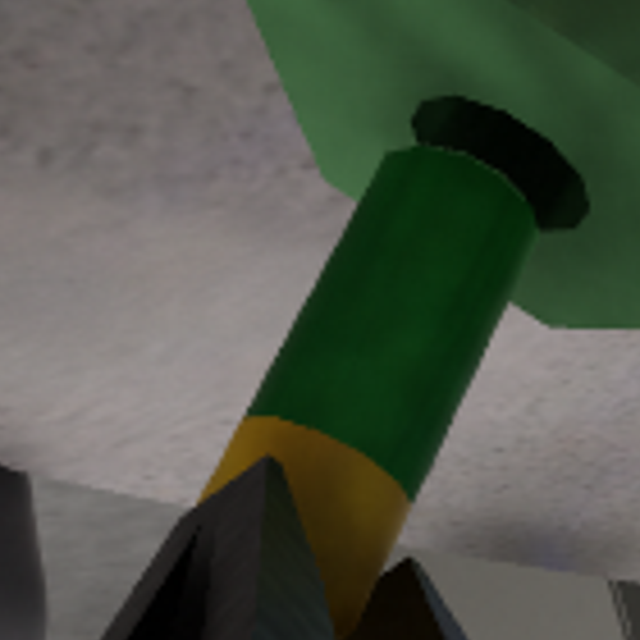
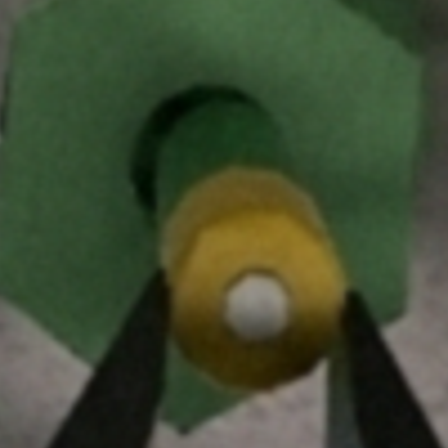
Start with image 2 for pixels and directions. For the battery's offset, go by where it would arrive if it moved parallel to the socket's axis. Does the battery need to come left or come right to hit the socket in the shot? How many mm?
Left, 1.4 mm
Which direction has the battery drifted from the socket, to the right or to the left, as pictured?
It has drifted to the right.
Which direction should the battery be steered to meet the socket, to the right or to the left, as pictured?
It should be steered to the left.
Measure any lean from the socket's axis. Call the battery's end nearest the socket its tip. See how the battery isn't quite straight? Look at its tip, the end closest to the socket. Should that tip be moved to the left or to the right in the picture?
Left
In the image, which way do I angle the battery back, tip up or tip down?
Tip down
